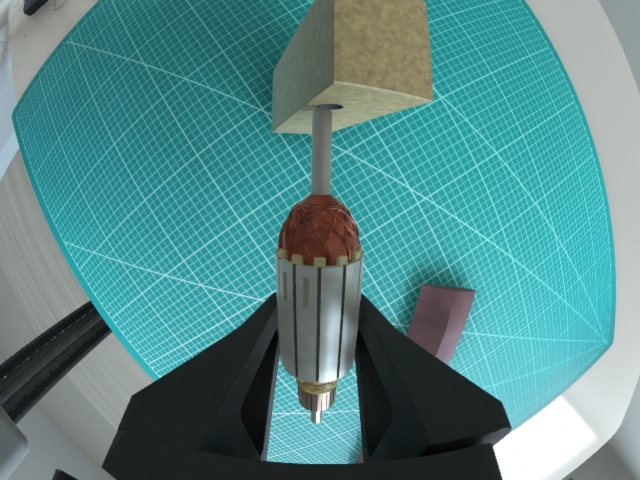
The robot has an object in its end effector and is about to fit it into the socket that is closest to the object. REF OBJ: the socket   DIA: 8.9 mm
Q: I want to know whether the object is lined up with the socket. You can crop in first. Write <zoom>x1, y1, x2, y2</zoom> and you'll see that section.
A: <zoom>290, 90, 400, 200</zoom>
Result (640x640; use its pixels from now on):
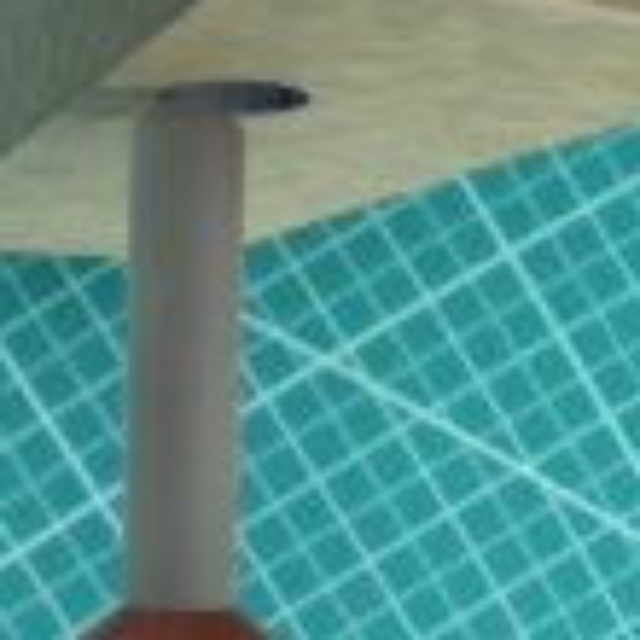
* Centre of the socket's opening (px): (233, 98)
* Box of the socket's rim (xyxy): [156, 79, 310, 114]
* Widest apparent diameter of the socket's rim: 154 px
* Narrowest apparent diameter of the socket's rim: 35 px
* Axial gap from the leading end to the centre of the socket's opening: 0.0015 m
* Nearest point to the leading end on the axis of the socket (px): (232, 122)
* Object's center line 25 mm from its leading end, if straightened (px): (181, 544)
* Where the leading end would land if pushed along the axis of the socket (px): (188, 89)
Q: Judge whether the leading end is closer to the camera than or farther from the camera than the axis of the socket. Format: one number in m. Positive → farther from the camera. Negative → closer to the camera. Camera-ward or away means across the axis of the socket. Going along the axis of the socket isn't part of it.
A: -0.0021
